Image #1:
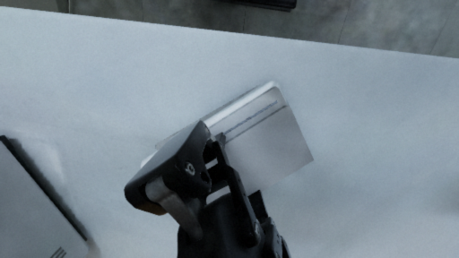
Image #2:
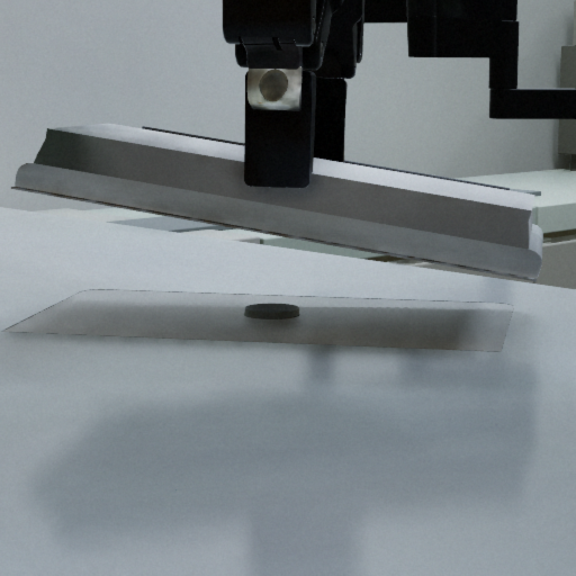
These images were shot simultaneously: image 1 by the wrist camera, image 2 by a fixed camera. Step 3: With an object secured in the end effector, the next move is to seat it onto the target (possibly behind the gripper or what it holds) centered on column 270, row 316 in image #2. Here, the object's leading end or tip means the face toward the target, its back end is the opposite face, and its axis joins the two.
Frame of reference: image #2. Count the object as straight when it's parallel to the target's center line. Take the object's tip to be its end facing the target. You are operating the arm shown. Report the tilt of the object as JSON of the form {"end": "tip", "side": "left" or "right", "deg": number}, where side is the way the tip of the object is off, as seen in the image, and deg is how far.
{"end": "tip", "side": "left", "deg": 9}
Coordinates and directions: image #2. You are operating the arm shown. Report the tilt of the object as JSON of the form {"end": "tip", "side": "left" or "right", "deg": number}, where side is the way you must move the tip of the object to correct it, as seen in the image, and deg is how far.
{"end": "tip", "side": "right", "deg": 9}
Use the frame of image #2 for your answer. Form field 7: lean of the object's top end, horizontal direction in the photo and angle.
Right, 9°
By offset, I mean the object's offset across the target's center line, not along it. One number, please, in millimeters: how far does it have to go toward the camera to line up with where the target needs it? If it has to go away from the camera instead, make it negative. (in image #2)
-5.7 mm
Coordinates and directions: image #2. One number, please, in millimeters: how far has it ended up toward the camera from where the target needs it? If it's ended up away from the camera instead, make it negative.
+5.7 mm
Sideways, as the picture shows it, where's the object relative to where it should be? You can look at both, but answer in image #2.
Too far right
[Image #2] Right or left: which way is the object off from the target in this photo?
It's off to the right.
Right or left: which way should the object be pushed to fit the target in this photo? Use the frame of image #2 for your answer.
It should be pushed to the left.
